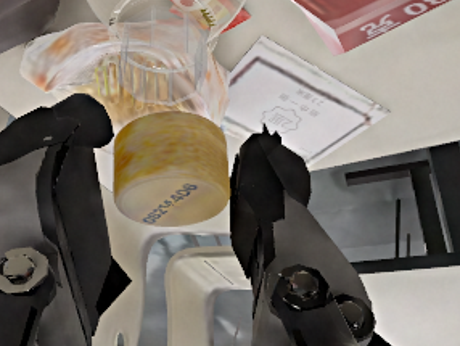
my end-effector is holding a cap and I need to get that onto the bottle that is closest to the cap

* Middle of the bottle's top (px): (161, 77)
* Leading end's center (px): (170, 145)
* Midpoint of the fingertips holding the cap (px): (170, 157)
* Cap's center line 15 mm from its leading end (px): (171, 196)
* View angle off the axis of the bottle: 48 deg
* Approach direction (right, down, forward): [0.03, -0.87, 0.48]
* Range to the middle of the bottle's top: 13.2 cm
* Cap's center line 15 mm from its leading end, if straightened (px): (168, 196)
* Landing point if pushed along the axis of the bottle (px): (171, 97)

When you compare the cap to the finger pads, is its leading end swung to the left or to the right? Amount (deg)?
Left, 1 deg

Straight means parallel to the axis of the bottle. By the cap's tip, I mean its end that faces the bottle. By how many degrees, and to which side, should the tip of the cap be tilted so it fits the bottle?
3° to the right

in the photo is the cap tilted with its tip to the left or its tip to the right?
left

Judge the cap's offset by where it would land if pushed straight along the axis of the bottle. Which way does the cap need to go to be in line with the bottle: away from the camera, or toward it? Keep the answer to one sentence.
It needs to go toward the camera.

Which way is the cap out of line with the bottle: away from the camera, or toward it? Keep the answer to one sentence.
It is out of line away from the camera.

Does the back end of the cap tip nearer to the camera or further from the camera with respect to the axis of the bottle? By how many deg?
Nearer, 1 deg
